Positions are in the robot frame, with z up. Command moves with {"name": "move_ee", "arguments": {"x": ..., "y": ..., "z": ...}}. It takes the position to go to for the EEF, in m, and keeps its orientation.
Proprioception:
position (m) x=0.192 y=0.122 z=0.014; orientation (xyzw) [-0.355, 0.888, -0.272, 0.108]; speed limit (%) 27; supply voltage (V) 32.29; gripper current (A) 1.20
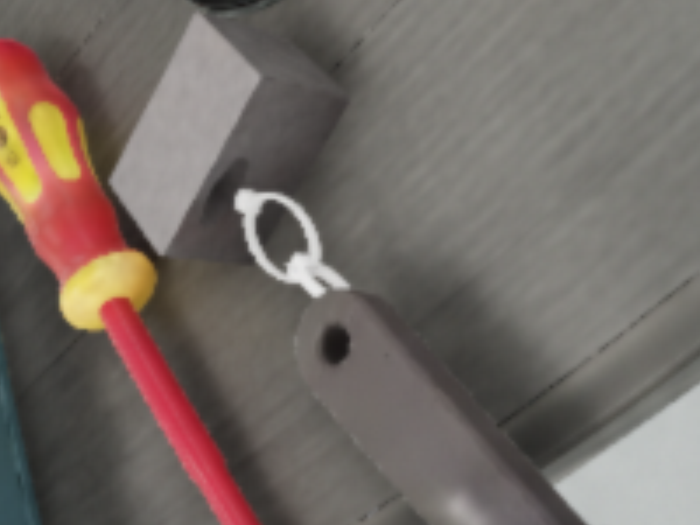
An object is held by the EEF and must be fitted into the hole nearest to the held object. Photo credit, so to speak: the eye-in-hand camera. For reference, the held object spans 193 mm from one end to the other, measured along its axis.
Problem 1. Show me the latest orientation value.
[-0.355, 0.888, -0.272, 0.108]

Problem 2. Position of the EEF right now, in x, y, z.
x=0.192 y=0.122 z=0.014

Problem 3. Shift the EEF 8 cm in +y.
{"name": "move_ee", "arguments": {"x": 0.192, "y": 0.202, "z": 0.014}}
